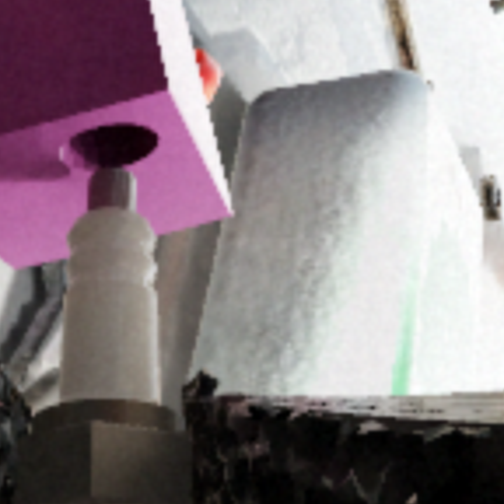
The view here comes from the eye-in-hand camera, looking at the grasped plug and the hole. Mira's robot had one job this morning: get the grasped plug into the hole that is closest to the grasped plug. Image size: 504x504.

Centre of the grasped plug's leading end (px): [112, 177]
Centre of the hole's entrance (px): [109, 148]
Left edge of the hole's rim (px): [59, 156]
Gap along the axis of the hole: 2 mm
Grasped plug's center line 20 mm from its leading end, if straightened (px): [139, 331]
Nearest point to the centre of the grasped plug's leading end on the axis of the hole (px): [111, 161]
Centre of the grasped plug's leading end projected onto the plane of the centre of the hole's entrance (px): [109, 164]

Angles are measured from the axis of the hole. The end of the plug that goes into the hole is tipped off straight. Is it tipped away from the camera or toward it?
away

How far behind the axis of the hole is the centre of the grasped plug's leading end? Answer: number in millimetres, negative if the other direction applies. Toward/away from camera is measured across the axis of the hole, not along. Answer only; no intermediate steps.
4

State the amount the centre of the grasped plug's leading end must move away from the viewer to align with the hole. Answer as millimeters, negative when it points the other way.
-4
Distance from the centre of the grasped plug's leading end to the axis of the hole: 4 mm
